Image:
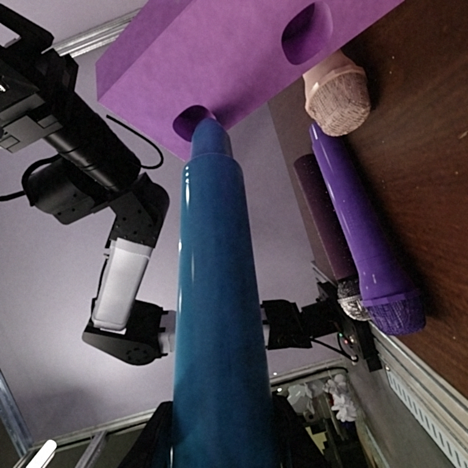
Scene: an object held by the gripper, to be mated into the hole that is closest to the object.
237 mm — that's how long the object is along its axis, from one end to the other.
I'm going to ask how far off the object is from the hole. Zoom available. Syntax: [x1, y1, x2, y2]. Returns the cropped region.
[160, 50, 320, 210]
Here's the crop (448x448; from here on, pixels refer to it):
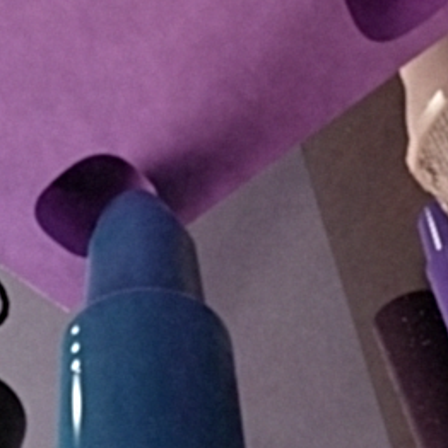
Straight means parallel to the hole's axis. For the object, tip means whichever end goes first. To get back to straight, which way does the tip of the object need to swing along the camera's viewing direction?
Toward the camera
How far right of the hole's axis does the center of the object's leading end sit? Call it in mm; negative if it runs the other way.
8.3
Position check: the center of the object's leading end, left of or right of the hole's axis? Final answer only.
Right
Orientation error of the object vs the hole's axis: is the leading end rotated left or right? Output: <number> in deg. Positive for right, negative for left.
10
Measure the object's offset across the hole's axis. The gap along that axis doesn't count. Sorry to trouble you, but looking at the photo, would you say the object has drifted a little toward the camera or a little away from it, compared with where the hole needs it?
away
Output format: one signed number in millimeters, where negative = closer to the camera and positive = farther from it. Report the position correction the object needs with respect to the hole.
-3.0
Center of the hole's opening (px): (98, 210)
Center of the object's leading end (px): (142, 222)
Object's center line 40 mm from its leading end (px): (148, 366)
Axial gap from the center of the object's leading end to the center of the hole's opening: 3.8 mm
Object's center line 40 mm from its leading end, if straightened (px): (188, 369)
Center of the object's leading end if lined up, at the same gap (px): (101, 222)
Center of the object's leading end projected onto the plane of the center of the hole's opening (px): (138, 210)
